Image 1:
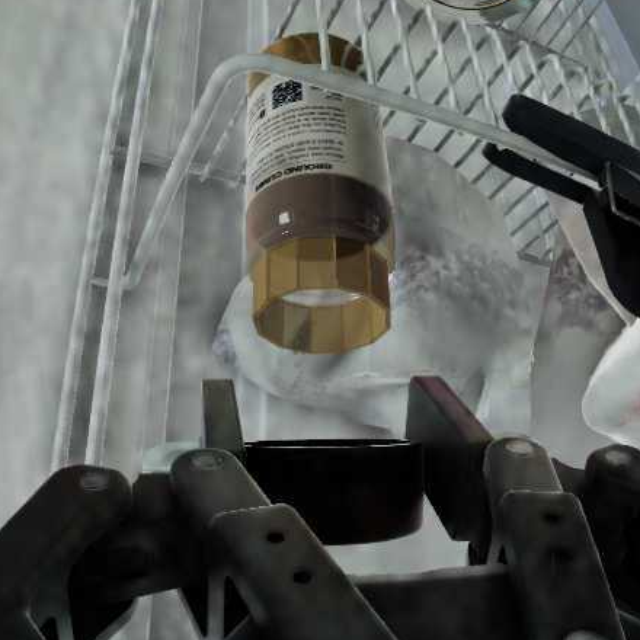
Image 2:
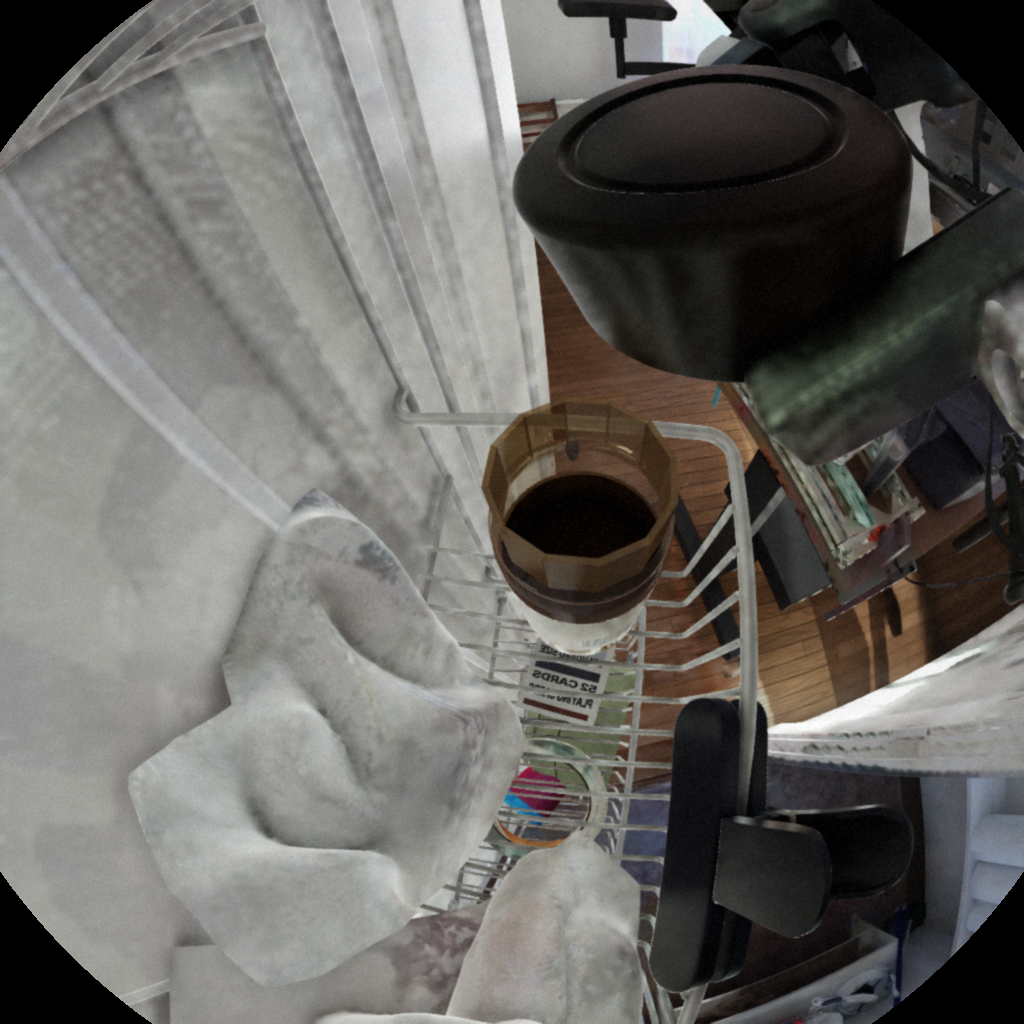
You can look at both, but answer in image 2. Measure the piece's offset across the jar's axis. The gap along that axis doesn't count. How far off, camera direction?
12.0 mm too far from the camera.

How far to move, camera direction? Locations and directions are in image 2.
12.0 mm toward the camera.

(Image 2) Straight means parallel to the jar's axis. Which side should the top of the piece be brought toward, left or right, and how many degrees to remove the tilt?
Right, 19°

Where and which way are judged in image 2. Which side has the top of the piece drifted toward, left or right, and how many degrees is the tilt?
Left, 19°

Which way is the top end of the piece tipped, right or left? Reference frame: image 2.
It's tipped left.

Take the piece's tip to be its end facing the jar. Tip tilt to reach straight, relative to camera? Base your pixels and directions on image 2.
13° toward the camera.

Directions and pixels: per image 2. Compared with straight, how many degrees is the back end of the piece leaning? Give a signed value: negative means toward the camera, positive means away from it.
-13°

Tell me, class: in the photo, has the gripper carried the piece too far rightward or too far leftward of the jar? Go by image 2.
It has carried it too far rightward.

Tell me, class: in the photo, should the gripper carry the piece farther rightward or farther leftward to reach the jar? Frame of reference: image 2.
It should carry it farther leftward.
